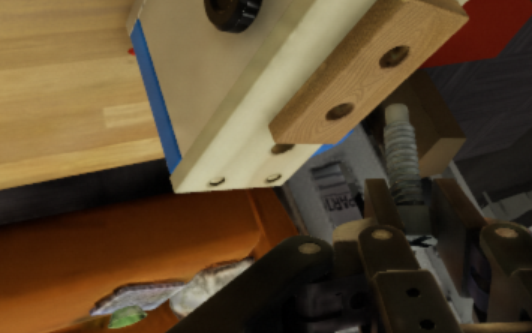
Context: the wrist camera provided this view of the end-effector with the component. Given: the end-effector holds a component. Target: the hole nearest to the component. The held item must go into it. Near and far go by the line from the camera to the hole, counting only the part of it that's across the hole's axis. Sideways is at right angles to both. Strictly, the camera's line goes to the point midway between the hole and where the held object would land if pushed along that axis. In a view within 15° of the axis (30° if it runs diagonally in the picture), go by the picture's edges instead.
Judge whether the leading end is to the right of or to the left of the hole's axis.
left

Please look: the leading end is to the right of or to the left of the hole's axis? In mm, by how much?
9 mm left

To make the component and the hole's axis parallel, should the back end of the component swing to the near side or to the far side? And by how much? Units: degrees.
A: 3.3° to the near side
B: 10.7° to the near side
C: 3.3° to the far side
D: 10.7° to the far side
D

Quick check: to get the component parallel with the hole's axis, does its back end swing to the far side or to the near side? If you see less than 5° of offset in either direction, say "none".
far side

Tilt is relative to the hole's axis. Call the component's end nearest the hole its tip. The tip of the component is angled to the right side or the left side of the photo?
It is angled to the right side.

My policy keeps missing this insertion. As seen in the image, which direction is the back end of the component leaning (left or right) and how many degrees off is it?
Left, 18.0 degrees

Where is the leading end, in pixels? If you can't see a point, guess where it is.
[396, 109]

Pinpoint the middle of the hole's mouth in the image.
[394, 57]

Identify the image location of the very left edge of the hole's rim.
[379, 66]

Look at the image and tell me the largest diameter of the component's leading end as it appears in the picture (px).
23

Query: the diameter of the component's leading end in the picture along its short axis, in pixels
12

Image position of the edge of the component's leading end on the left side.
[385, 111]

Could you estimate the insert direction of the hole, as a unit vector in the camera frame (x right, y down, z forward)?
[-0.36, -0.83, 0.42]

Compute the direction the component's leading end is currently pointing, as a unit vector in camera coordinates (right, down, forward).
[0.00, -0.88, 0.47]

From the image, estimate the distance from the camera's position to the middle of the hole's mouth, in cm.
20.1 cm

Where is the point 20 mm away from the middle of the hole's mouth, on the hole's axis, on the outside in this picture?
[417, 97]

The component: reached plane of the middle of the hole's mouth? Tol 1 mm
no

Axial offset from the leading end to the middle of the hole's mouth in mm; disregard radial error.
22 mm

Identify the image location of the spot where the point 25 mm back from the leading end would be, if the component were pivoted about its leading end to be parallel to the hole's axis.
[427, 165]

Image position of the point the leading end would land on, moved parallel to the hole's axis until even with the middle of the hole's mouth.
[371, 65]

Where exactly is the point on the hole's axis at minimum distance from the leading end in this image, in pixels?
[419, 100]
